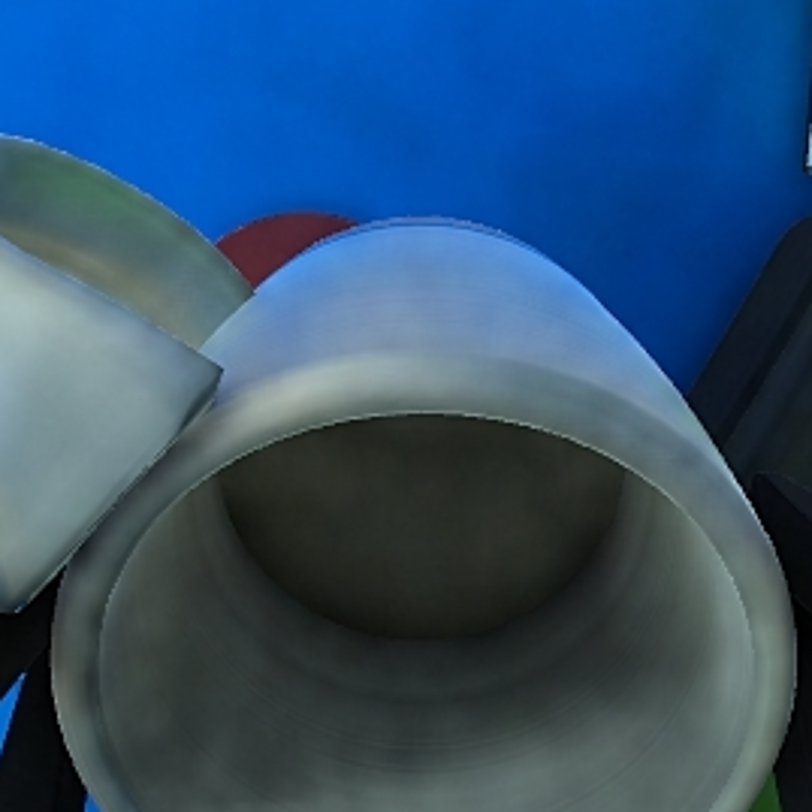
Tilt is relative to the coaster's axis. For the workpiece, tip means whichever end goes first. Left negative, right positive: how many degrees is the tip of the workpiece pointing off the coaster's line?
6.0°
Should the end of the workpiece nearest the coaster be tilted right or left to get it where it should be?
left
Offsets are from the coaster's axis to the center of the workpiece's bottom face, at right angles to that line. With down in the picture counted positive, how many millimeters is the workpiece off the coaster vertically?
-10 mm
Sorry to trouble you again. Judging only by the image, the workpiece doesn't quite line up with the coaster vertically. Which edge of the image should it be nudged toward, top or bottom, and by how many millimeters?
Bottom, 10 mm
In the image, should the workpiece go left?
Yes
